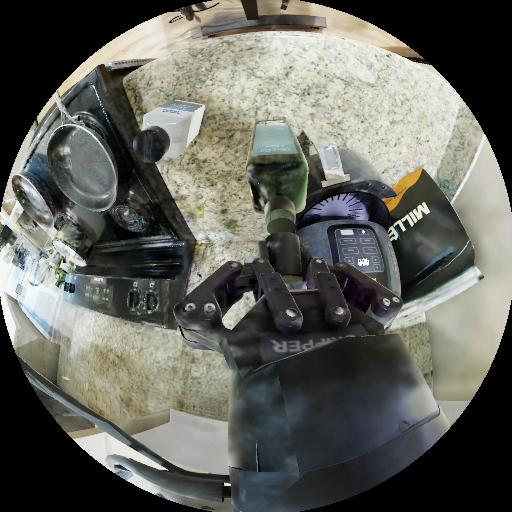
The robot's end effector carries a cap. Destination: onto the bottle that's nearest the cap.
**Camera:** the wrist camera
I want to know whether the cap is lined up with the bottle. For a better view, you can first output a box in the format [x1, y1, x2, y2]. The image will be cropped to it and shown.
[240, 200, 340, 300]
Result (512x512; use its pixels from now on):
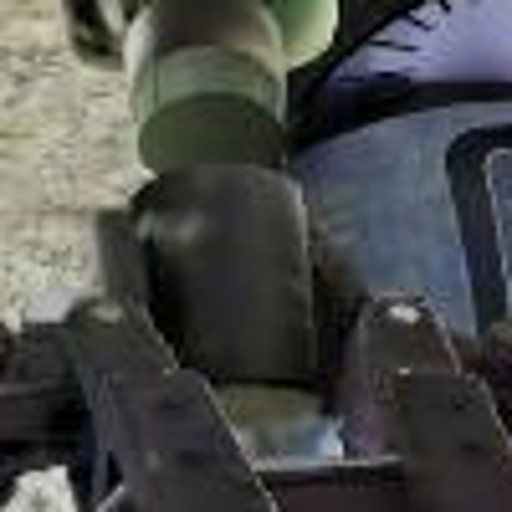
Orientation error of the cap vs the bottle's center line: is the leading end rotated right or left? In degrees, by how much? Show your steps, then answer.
Leading end at (215, 205)
30 mm back along its center line: (226, 367)
If it were straight, that would be at (223, 354)
The difference has a component of 1.9 px right
At about 6.14 px/mm, that's 1.9 / 6.14 = 0.3 mm
Its rear end leans asin(0.3 / 30) = 1° that way, so its leading end points left
Answer: left, 1°
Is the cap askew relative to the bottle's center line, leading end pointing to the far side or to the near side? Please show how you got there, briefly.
Leading end at (215, 205)
30 mm back along its center line: (226, 367)
If it were straight, that would be at (223, 354)
The difference has a component of 16.4 px to the far side
At about 2.92 px/mm, that's 16.4 / 2.92 = 5.6 mm
Its rear end leans asin(5.6 / 30) = 11° that way, so its leading end points to the near side
Answer: near side
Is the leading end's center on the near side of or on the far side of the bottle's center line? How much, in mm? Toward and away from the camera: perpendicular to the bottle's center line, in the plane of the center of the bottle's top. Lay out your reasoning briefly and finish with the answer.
Leading end at (215, 205), bottle at (210, 144)
Gap along the axis ≈ 13.3 mm
Pushed straight on, it lands at (212, 149)
Its miss has a component of 5.8 px to the far side
Scale that way ≈ 3.57 px/mm
Offset = 5.8 / 3.57 = 1.6 mm
Answer: far side, 1.6 mm
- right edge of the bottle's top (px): (284, 139)
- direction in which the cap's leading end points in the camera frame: [0.00, -0.92, 0.38]
